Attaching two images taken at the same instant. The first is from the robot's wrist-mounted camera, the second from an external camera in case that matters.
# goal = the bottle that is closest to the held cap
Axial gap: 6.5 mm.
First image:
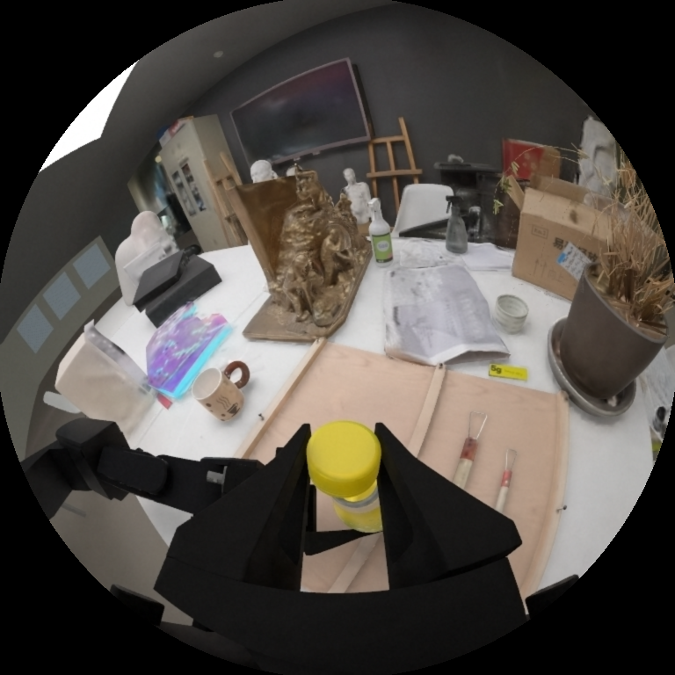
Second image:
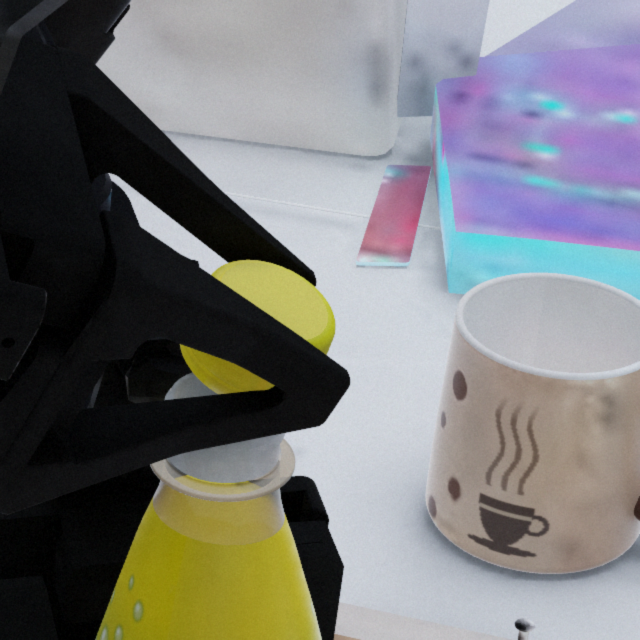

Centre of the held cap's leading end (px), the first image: (343, 467)
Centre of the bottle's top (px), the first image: (353, 479)
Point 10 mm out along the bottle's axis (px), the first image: (349, 475)
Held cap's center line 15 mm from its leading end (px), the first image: (343, 450)
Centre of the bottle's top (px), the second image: (226, 396)
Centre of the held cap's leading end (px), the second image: (245, 361)
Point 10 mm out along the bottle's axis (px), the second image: (228, 357)
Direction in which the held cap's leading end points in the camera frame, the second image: [-0.36, 0.73, 0.58]
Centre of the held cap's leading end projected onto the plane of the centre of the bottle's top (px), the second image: (243, 387)
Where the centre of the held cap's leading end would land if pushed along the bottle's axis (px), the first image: (346, 470)

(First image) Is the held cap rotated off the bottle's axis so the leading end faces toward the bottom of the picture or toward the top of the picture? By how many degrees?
Down, 14.4°

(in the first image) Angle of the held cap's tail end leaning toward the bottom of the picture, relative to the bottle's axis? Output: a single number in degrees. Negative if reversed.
-14.4

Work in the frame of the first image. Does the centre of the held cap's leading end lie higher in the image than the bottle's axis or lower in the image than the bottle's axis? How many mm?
Higher, 4.7 mm

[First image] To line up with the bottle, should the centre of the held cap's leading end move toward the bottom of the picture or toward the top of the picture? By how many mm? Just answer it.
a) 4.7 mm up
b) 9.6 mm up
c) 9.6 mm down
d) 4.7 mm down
d

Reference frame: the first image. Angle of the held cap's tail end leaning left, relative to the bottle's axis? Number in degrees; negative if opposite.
-12.3

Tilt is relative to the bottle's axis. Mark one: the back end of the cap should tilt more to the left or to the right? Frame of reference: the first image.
left

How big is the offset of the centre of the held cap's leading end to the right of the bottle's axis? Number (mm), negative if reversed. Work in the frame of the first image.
-3.3

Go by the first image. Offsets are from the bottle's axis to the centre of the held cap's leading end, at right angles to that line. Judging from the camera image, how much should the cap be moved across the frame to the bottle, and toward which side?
3.3 mm toward the right

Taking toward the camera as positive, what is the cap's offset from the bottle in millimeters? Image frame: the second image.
-4.4 mm

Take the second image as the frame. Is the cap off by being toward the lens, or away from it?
Away from the lens, 4.4 mm.
